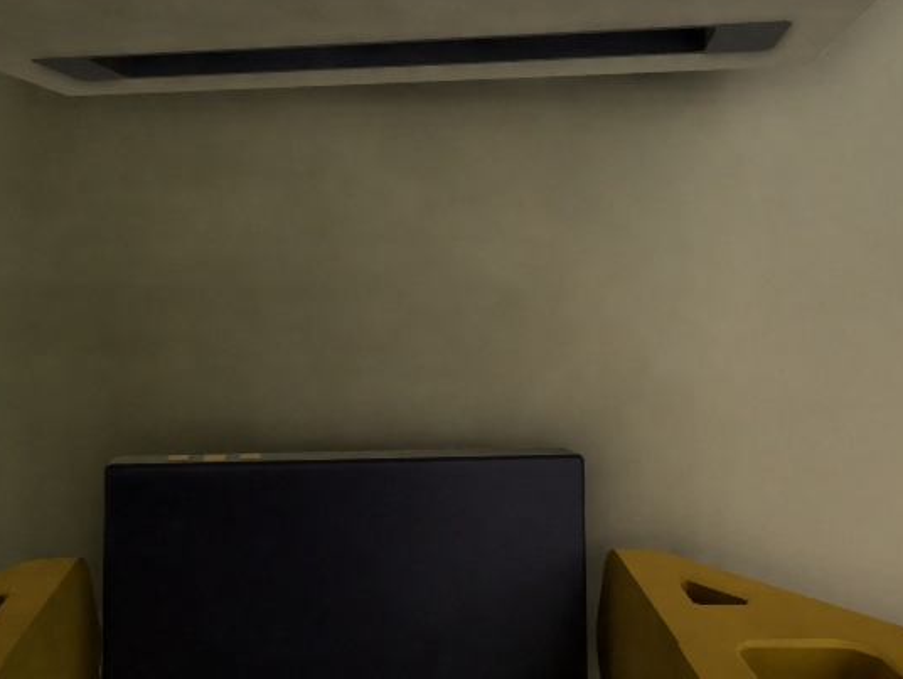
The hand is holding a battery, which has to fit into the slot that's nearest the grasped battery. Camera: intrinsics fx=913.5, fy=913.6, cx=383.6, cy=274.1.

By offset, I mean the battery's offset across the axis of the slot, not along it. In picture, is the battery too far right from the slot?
No
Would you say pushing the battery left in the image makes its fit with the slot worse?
Yes
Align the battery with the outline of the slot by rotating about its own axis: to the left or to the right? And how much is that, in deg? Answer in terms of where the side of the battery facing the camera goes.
Left, 19.3 degrees
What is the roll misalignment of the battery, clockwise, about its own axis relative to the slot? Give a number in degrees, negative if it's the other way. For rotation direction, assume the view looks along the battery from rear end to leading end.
19.3
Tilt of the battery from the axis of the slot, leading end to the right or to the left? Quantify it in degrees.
Left, 0.5 degrees
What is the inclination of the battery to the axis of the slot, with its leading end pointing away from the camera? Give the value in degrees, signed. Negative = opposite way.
2.3
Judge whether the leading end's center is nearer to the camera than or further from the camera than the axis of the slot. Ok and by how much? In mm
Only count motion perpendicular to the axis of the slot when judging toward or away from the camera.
Further, 21.0 mm
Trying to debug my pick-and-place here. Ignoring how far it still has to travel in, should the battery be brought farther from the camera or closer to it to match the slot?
Closer
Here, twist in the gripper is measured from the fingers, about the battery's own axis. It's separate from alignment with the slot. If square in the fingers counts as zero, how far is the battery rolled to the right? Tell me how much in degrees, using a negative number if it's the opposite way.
5.2
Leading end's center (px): (349, 454)
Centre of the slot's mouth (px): (387, 55)
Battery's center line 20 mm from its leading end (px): (349, 654)
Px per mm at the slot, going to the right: 12.7
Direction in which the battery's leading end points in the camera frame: [0.00, -1.00, 0.05]
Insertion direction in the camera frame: [0.01, -1.00, 0.01]
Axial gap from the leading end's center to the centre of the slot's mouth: 35.4 mm
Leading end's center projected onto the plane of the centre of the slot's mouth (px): (352, 105)
